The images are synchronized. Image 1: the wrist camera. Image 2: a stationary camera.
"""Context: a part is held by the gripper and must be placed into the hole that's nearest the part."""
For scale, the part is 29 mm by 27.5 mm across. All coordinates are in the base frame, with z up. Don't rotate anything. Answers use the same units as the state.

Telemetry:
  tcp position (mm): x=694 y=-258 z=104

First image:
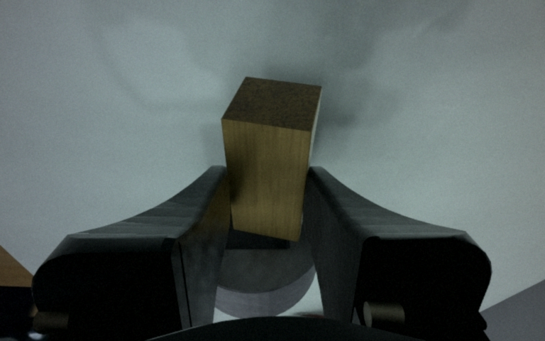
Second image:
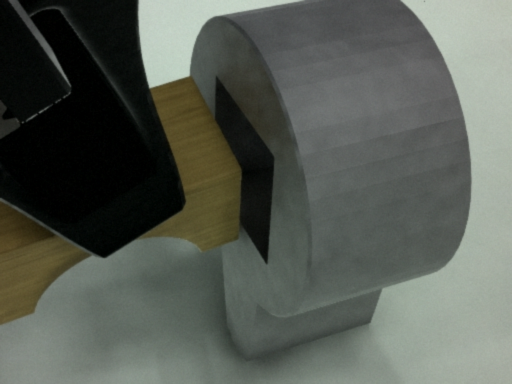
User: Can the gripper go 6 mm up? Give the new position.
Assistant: x=694 y=-258 z=110
